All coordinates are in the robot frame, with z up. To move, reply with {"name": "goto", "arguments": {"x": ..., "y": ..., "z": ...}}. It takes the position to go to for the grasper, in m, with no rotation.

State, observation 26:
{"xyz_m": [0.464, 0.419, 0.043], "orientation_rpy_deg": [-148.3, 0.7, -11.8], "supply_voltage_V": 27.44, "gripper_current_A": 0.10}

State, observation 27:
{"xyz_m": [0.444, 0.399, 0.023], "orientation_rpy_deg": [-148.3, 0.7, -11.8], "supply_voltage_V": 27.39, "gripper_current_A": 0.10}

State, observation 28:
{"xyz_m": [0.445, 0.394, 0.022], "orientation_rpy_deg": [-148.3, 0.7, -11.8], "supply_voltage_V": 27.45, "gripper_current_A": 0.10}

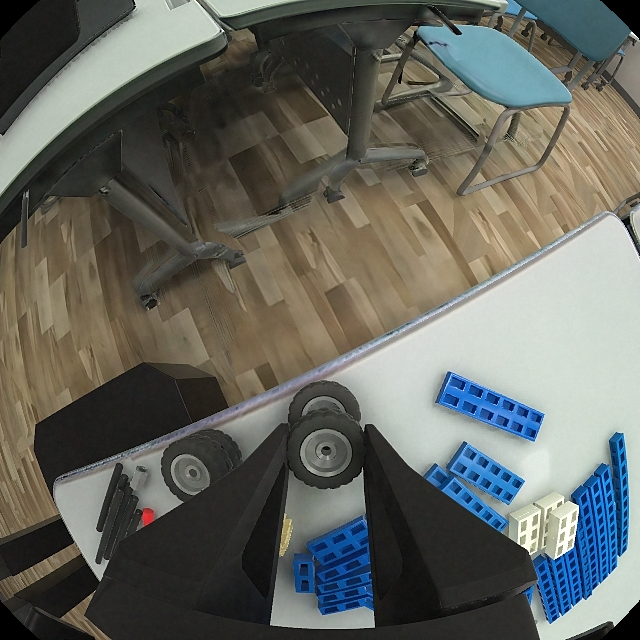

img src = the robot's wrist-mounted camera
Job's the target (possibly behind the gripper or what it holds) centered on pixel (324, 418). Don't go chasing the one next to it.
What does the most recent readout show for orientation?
[-148.3, 0.7, -11.8]

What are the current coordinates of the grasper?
[0.445, 0.394, 0.022]
